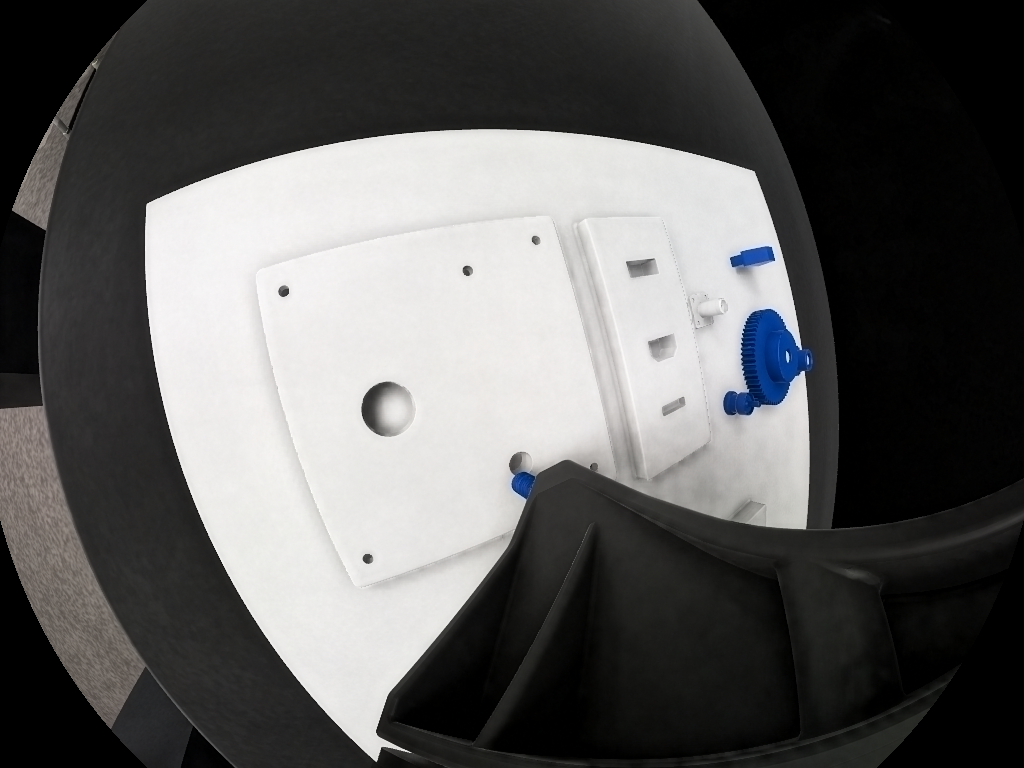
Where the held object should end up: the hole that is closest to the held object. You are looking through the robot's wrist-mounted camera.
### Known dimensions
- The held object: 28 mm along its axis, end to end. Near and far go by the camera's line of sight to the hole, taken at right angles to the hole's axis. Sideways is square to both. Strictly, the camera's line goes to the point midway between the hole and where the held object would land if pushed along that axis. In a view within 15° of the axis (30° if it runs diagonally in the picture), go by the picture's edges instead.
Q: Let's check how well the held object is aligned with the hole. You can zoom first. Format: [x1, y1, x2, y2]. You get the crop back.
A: [470, 430, 570, 530]
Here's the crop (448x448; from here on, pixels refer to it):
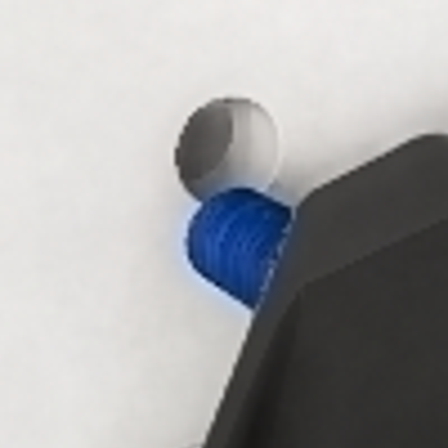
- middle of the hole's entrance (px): (230, 153)
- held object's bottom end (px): (232, 235)
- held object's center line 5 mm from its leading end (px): (259, 251)
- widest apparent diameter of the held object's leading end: 103 px
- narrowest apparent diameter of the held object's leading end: 89 px
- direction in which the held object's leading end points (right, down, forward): [-0.39, -0.01, 0.92]
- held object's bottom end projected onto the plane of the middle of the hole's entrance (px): (219, 227)
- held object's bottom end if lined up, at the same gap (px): (243, 159)
